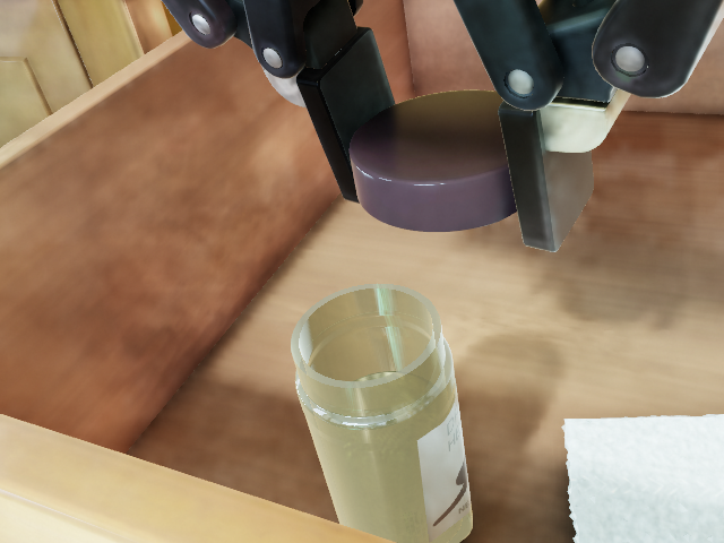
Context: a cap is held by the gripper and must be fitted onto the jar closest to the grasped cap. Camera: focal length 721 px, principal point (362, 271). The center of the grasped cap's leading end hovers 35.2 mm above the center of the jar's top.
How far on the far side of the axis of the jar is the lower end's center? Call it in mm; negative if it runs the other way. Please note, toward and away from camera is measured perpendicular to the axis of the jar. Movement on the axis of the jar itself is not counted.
8

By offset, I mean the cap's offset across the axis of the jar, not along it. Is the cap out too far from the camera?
Yes

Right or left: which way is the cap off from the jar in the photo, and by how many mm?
Right, 26 mm

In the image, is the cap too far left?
No

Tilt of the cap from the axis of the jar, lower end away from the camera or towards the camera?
Towards

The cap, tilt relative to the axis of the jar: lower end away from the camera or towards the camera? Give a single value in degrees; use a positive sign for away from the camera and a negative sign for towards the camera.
-2
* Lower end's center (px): (452, 178)
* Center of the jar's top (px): (364, 330)
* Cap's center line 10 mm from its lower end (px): (447, 139)
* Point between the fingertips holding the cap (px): (461, 202)
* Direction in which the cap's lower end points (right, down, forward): [0.17, 0.79, 0.58]
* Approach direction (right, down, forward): [0.16, 0.78, 0.61]
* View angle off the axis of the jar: 48°
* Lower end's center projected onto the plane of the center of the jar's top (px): (463, 294)
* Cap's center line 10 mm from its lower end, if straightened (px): (448, 139)
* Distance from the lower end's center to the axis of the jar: 28 mm
